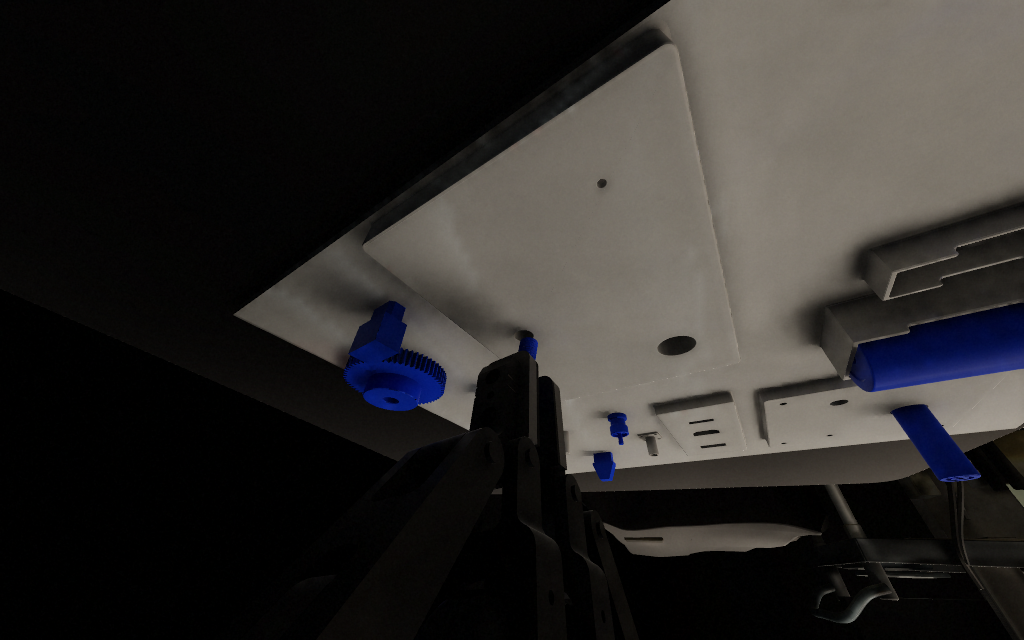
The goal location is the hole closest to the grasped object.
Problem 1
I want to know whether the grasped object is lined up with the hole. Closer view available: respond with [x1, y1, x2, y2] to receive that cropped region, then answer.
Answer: [470, 290, 570, 390]
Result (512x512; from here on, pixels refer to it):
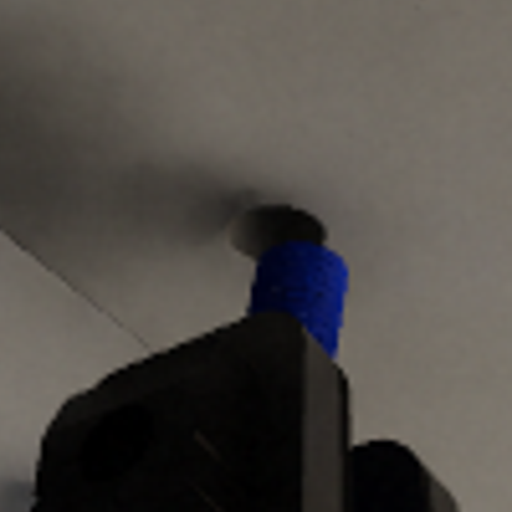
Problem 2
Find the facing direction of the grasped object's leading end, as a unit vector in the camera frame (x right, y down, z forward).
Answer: [0.18, -0.73, 0.66]
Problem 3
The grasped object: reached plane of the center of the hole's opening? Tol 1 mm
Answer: No
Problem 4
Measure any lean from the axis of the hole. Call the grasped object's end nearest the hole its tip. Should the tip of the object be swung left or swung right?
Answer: It should be swung left.
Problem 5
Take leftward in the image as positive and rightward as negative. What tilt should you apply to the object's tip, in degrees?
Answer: 8°
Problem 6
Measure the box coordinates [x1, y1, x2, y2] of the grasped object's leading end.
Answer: [257, 240, 348, 299]
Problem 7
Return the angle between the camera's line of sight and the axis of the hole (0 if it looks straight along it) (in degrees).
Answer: 55
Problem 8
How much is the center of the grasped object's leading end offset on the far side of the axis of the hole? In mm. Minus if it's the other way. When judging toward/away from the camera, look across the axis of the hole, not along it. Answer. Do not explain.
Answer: -2.5
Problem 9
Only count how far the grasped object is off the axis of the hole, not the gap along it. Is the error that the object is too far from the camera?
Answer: No
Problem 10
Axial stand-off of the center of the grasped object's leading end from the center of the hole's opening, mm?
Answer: 5.4 mm
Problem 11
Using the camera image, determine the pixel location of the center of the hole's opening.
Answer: (275, 235)
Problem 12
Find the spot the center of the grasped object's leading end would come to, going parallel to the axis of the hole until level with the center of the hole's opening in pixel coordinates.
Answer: (303, 220)
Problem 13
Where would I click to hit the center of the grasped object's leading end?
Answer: (302, 270)
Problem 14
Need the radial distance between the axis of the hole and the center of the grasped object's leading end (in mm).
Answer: 3.5
